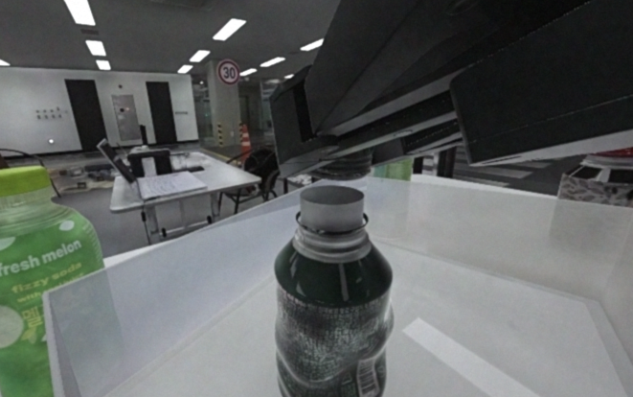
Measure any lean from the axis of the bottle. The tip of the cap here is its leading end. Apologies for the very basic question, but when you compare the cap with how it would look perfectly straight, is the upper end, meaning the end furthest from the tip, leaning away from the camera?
No

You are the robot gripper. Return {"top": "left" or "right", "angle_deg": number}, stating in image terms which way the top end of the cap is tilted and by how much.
{"top": "right", "angle_deg": 6.8}

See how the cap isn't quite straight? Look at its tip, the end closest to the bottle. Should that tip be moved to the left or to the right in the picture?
Right

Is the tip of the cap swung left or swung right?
It's swung left.
